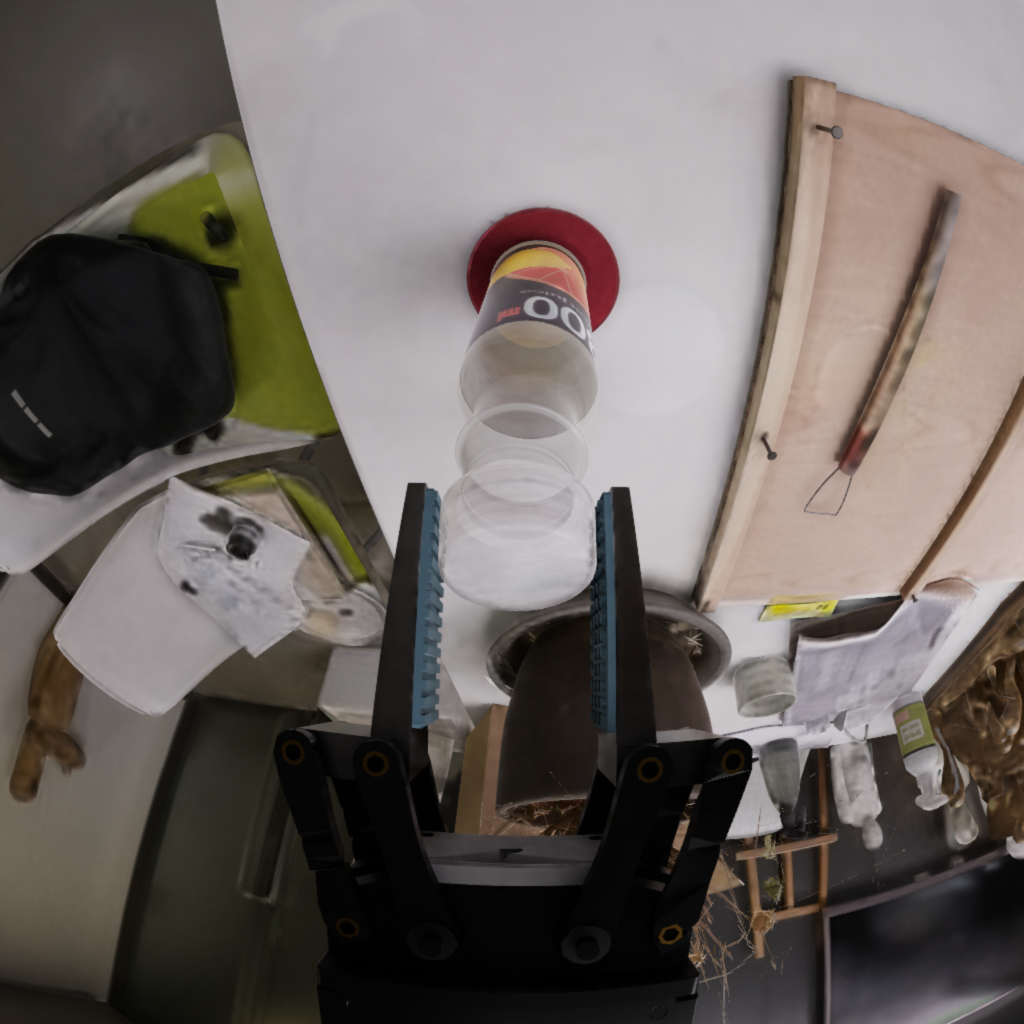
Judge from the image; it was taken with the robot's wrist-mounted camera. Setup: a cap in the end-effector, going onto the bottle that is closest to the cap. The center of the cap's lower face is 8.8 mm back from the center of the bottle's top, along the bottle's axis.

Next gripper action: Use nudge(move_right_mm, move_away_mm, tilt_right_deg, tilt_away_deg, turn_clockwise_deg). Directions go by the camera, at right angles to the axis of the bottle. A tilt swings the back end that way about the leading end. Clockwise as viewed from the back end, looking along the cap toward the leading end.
nudge(-0.5, 1.6, -4, -4, 0)
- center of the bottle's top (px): (517, 495)
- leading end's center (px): (517, 513)
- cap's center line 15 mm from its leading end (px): (517, 558)
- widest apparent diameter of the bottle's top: 114 px
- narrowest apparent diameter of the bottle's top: 83 px
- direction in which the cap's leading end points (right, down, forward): [0.01, -0.76, 0.64]
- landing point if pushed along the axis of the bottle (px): (519, 491)
